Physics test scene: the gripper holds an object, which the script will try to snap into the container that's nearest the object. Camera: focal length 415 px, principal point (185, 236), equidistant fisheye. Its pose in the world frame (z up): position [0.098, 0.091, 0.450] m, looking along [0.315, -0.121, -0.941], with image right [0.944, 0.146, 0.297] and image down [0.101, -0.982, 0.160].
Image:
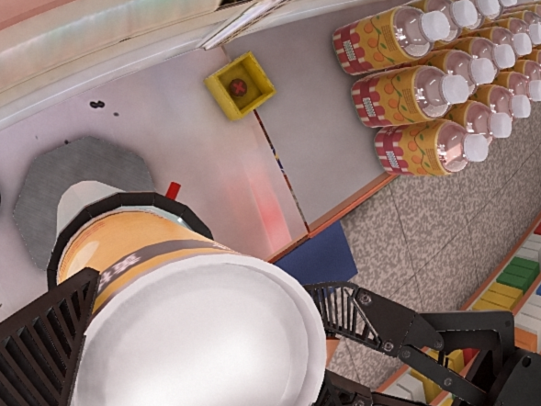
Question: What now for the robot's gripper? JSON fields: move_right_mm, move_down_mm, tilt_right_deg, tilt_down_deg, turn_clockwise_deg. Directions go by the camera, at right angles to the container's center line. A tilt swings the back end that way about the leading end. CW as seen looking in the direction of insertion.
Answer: {"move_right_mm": 4.3, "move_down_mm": 2.0, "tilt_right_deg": -1, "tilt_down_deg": 0, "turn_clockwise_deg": 0}

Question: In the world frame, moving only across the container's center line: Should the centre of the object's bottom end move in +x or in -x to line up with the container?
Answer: +x

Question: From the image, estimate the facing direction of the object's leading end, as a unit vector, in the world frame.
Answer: [-0.01, 0.00, -1.00]

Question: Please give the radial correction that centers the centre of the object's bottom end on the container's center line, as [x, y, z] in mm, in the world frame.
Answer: [4.5, -1.3, 0.0]

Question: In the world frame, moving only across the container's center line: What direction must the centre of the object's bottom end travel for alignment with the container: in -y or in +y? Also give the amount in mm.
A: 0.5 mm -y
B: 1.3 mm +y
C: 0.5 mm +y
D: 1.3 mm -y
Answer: D

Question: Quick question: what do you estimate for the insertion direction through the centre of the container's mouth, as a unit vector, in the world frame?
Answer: [0.00, 0.00, -1.00]

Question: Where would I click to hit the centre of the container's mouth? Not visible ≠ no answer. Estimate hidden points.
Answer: (138, 282)

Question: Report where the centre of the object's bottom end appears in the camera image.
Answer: (129, 280)

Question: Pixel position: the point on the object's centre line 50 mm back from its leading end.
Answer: (159, 323)

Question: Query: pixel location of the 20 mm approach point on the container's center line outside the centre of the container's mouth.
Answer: (147, 296)

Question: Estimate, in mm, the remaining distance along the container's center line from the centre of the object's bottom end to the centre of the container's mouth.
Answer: 3.5 mm

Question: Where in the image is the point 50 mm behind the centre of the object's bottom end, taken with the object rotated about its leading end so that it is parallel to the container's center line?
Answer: (157, 323)

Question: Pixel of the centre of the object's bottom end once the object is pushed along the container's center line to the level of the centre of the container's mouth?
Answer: (128, 278)

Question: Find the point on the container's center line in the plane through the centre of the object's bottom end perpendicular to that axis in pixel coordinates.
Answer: (139, 284)

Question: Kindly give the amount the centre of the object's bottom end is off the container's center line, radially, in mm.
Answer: 4.7 mm
